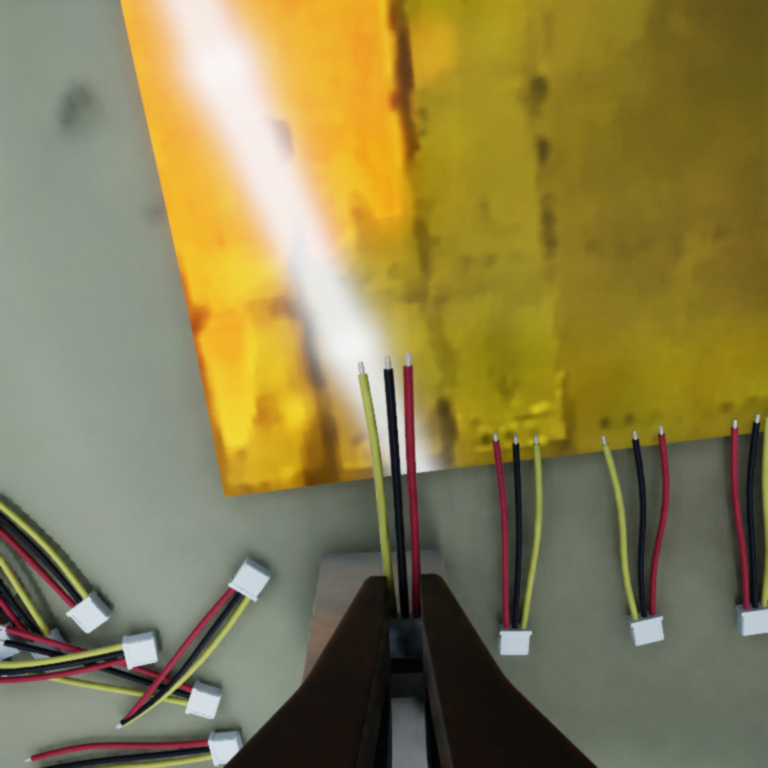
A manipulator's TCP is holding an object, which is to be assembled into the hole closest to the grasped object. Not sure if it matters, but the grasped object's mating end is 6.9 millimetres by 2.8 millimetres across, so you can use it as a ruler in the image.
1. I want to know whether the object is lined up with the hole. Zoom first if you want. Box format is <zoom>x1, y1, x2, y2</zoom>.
<zoom>240, 390, 530, 680</zoom>
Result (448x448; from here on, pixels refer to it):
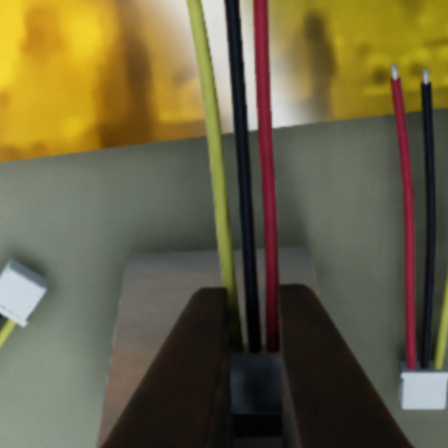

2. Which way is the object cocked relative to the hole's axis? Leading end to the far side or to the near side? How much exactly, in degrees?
2.9 degrees to the near side

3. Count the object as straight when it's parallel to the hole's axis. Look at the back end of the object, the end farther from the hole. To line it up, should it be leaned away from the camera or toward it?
Toward it

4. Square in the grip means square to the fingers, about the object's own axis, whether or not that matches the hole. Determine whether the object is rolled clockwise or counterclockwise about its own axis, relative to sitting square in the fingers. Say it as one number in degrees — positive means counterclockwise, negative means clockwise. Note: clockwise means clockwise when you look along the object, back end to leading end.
-2.3

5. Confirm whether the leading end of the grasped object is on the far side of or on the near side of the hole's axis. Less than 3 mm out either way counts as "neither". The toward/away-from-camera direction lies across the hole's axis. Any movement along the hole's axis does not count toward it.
neither

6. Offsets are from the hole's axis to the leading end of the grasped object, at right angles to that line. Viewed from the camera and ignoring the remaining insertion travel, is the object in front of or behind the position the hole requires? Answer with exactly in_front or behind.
in_front

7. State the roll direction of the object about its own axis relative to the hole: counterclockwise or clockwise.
Clockwise

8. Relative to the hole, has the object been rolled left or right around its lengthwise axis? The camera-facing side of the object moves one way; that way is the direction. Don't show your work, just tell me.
Left
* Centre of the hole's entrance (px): (258, 423)
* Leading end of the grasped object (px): (257, 407)
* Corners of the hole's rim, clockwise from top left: (216, 410), (299, 407), (302, 435), (216, 439)
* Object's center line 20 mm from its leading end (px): (250, 223)
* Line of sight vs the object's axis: 57.5 degrees
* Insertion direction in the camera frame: [0.04, 0.97, 0.25]
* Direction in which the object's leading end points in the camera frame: [0.04, 0.98, 0.20]
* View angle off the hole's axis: 53.9 degrees
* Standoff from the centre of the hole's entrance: 3.2 mm
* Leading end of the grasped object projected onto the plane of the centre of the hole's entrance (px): (258, 434)
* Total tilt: 2.9 degrees
